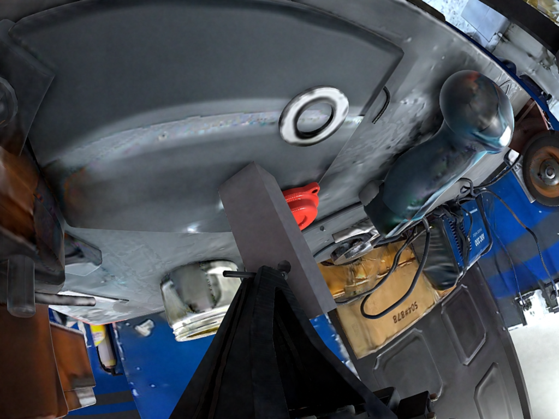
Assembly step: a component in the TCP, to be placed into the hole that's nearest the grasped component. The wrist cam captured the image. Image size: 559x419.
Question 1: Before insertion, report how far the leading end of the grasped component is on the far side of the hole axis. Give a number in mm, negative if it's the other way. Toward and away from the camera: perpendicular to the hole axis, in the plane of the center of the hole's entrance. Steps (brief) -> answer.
Leading end at (284, 276), hole at (284, 267)
Gap along the axis ≈ 2.4 mm
Pushed straight in, it lands at (286, 276)
Its miss has a component of 3.4 px to the near side
Scale that way ≈ 1.86 px/mm
Offset = 3.4 / 1.86 = 1.8 mm
Answer: -1.8
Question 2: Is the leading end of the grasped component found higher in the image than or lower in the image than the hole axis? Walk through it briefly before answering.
Leading end at (284, 276), hole at (284, 267)
Gap along the axis ≈ 2.4 mm
Pushed straight in, it lands at (286, 276)
Its miss has a component of 8.5 px toward the bottom of the picture
Scale that way ≈ 2.03 px/mm
Offset = 8.5 / 2.03 = 4.2 mm
Answer: lower
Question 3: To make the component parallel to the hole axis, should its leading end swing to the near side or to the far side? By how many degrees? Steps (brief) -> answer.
Leading end at (284, 276)
30 mm back along its center line: (238, 274)
If it were straight, that would be at (250, 274)
The difference has a component of 13.6 px to the far side
At about 2.18 px/mm, that's 13.6 / 2.18 = 6.2 mm
Its rear end leans asin(6.2 / 30) = 12° that way, so its leading end points to the near side
Answer: far side, 12°
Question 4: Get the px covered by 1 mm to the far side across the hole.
1.8
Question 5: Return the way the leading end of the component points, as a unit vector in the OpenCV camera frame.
[0.62, 0.22, 0.75]
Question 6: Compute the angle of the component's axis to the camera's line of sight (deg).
37°
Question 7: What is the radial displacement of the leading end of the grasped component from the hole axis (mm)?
4.6 mm
